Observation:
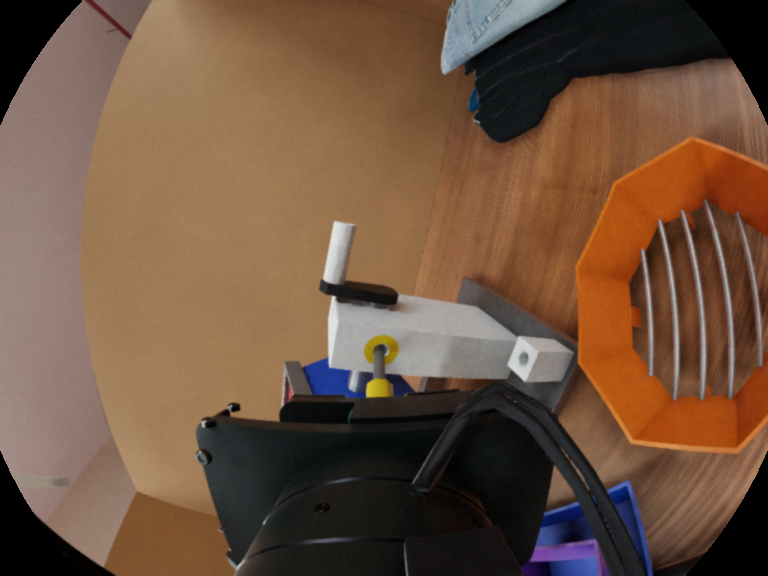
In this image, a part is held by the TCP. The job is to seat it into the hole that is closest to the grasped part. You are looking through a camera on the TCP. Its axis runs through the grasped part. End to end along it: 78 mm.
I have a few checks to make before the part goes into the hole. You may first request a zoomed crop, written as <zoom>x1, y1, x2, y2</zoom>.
<zoom>330, 310, 430, 410</zoom>
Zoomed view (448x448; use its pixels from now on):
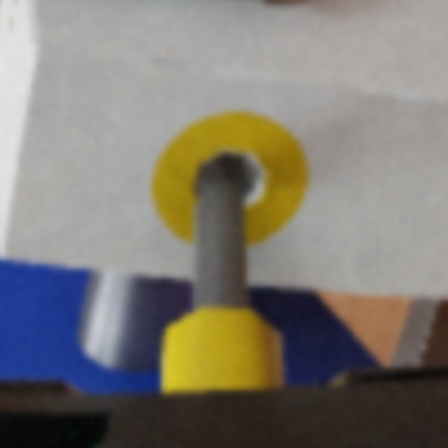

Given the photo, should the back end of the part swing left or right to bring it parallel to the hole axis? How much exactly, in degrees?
12° right

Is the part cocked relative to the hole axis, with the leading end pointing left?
no

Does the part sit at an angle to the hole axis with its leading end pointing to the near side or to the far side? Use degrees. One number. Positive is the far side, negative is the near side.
-6

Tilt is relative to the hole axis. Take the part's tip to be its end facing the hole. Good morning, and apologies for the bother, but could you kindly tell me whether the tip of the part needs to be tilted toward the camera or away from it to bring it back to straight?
Away
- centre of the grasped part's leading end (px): (219,187)
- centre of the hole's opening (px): (230,183)
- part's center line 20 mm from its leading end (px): (220,270)
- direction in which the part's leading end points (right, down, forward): [-0.02, -0.44, 0.90]
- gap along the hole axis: 1.2 mm
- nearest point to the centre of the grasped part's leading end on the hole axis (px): (232,186)
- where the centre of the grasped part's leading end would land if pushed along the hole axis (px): (218,184)
